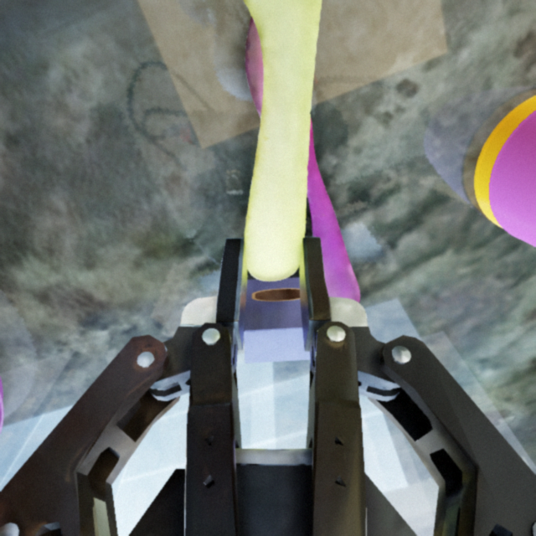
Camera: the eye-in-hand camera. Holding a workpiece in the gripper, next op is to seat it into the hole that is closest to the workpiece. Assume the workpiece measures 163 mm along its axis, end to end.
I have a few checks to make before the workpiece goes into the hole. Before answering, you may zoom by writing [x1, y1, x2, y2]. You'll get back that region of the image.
[120, 80, 360, 320]
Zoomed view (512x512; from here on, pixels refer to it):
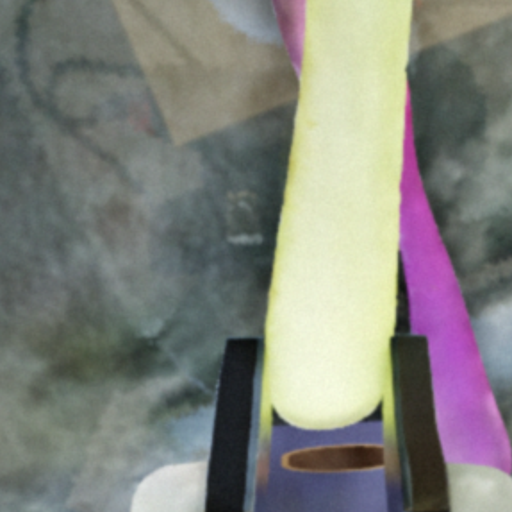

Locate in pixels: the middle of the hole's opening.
(344, 458)

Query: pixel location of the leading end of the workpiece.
(324, 426)

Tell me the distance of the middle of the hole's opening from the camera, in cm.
17.7 cm

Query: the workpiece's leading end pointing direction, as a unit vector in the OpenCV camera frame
[-0.02, 0.61, 0.79]

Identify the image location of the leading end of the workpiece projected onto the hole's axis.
(348, 424)

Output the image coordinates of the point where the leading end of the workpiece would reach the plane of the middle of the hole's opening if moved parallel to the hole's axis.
(321, 460)

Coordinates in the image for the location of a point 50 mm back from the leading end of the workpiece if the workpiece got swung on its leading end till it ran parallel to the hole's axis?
(340, 247)

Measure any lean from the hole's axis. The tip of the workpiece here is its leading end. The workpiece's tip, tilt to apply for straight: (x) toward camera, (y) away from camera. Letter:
y

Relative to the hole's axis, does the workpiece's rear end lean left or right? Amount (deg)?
Left, 1°

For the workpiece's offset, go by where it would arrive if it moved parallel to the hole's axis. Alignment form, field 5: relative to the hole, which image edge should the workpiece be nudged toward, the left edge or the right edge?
Right edge

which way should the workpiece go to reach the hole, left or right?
right

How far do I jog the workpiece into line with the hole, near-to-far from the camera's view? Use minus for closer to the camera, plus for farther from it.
+1.1 mm

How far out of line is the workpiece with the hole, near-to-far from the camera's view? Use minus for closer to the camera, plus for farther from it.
-1.1 mm
